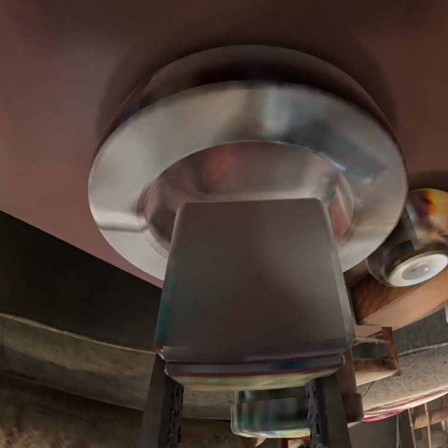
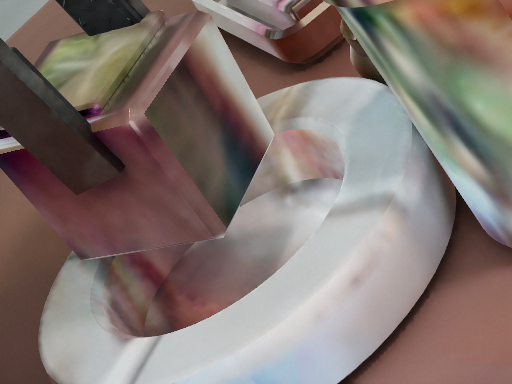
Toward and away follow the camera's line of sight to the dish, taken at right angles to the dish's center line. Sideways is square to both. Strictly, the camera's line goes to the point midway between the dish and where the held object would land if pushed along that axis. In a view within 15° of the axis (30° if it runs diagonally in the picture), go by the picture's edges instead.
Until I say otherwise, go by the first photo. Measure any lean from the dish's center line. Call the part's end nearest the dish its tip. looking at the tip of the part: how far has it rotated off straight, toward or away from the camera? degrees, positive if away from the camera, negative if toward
-5°
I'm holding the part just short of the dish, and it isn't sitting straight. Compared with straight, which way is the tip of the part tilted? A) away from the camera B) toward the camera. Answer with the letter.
B
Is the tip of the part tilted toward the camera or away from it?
toward
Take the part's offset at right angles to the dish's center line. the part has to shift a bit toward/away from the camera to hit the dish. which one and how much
away, 8.1 mm
